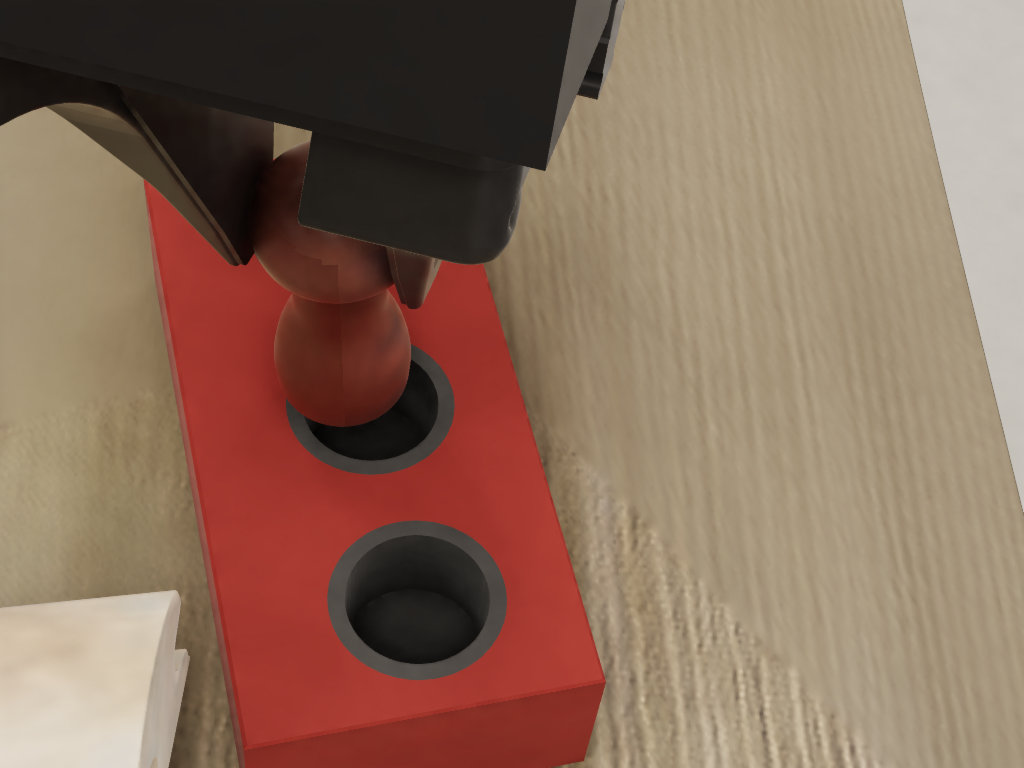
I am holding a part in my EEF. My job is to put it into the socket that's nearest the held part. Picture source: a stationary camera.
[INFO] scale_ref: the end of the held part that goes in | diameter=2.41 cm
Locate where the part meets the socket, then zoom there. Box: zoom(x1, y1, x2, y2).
zoom(150, 110, 550, 510)
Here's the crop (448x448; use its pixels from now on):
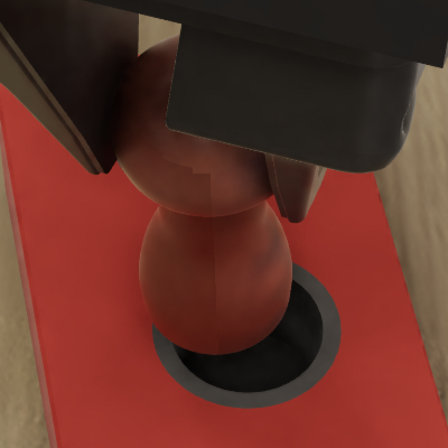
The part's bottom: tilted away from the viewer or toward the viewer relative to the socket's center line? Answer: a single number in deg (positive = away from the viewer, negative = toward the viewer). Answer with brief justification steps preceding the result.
If it were straight, the part would be seen about 35° from end-on
It's seen about 29° from end-on
Its top leans 35 - 29 = 6° toward the viewer, so its bottom points away from the viewer
=> +6
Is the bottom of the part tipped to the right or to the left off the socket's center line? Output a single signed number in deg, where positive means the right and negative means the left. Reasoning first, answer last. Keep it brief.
Bottom at [216, 292]
30 mm back along its center line: [211, 192]
If it were straight, that would be at [219, 176]
The difference has a component of 6.9 px to the left
At about 6.75 px/mm, that's 6.9 / 6.75 = 1.0 mm
Its top leans asin(1.0 / 30) = 2° that way, so its bottom points to the right
=> +2
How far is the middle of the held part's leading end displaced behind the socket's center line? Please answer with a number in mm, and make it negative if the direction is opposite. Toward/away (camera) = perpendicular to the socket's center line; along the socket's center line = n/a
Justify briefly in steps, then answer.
Bottom at [216, 292], socket at [247, 328]
Gap along the axis ≈ 8.2 mm
Pushed straight in, it lands at [216, 320]
Its miss has a component of 6.5 px away from the viewer
Scale that way ≈ 5.06 px/mm
Offset = 6.5 / 5.06 = 1.3 mm
=> +1.3
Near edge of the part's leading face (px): [214, 357]
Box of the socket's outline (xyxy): [171, 266, 322, 392]
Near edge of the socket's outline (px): [245, 392]
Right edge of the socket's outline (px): [323, 330]
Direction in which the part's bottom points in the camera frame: [-0.05, 0.48, 0.87]
